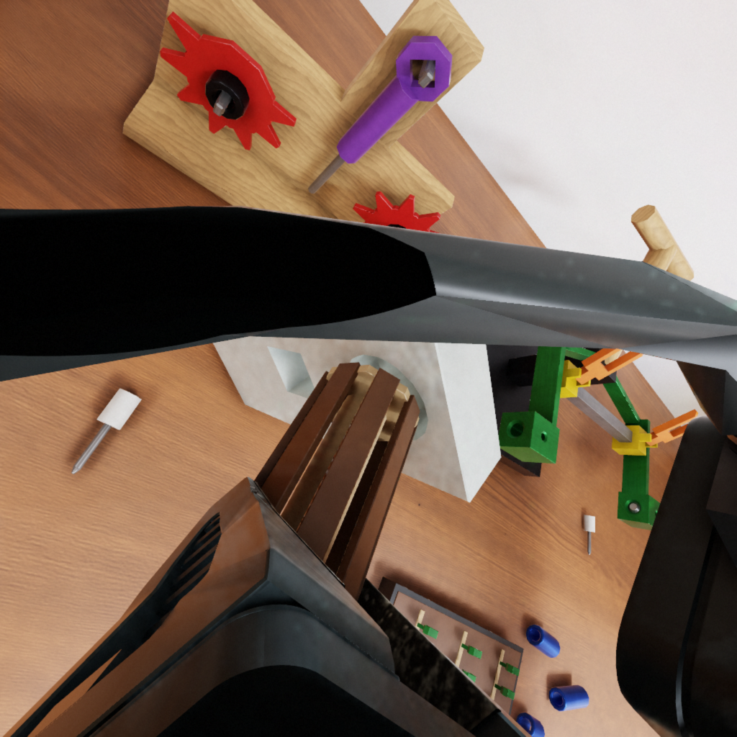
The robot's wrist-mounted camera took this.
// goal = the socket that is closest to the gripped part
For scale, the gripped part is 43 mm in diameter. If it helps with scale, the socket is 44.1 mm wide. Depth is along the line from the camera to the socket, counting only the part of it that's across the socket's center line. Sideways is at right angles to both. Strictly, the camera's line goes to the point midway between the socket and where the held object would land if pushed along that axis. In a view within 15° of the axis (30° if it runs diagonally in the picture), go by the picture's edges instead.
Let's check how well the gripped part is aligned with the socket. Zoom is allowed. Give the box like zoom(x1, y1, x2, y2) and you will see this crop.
zoom(180, 270, 460, 550)
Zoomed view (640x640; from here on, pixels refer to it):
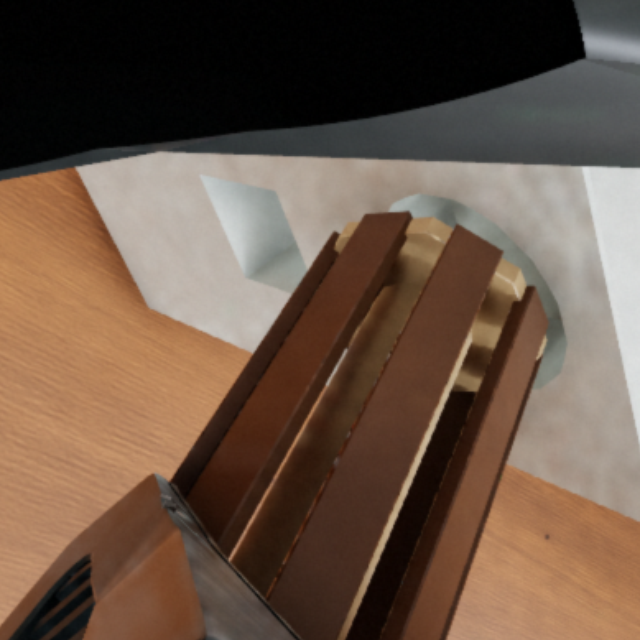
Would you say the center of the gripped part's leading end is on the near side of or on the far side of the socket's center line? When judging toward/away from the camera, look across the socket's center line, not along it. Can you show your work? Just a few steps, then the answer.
Leading end at (430, 304), socket at (466, 296)
Gap along the axis ≈ 9.6 mm
Pushed straight in, it lands at (463, 275)
Its miss has a component of 11.6 px to the near side
Scale that way ≈ 2.95 px/mm
Offset = 11.6 / 2.95 = 3.9 mm
Final answer: near side
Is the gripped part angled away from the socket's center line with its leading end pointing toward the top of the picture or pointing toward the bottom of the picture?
up
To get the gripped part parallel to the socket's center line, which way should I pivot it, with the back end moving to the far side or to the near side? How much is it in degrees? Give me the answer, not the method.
10° to the far side
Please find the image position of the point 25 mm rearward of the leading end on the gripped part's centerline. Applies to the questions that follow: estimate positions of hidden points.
(377, 413)
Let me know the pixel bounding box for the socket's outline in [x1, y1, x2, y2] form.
[380, 193, 565, 390]
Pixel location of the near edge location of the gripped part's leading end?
(490, 240)
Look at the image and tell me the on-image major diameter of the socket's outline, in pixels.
236
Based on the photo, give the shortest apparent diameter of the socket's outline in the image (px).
129
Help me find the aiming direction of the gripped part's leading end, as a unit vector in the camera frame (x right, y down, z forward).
[0.34, -0.63, 0.70]
